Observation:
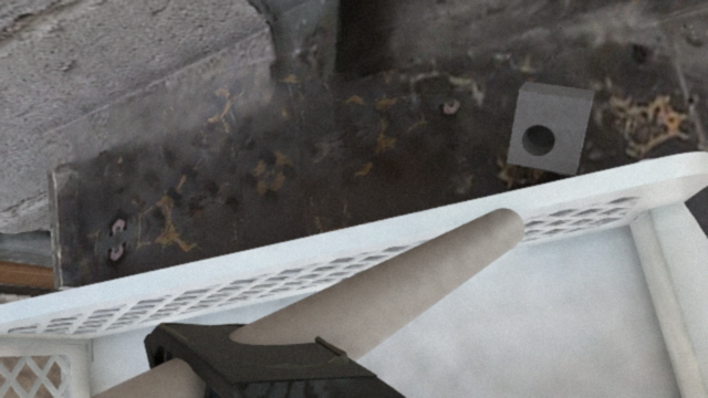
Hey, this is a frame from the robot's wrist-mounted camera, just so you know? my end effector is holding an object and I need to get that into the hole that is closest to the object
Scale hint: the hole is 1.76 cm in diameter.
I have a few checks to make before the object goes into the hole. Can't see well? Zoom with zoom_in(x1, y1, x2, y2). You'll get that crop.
zoom_in(390, 70, 660, 340)
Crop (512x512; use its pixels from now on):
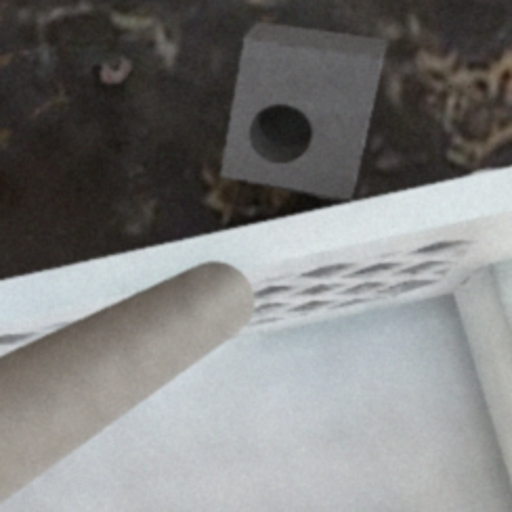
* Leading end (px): [215, 299]
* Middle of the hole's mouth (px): [280, 134]
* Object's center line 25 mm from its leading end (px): [179, 321]
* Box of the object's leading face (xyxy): [178, 261, 255, 337]
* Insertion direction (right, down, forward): [0.39, -0.33, 0.86]
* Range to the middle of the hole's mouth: 35.2 cm
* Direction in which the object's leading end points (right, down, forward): [0.48, -0.12, 0.87]
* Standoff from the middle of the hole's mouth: 122.0 mm
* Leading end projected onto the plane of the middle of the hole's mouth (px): [288, 144]
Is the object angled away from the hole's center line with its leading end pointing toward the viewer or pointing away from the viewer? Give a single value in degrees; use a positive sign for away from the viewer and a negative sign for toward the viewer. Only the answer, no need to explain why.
+9.2
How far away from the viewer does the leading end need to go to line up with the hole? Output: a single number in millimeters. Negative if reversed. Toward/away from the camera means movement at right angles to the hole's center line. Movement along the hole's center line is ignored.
-1.9
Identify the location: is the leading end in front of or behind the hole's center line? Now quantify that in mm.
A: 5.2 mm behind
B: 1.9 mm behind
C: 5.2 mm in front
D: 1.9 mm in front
B
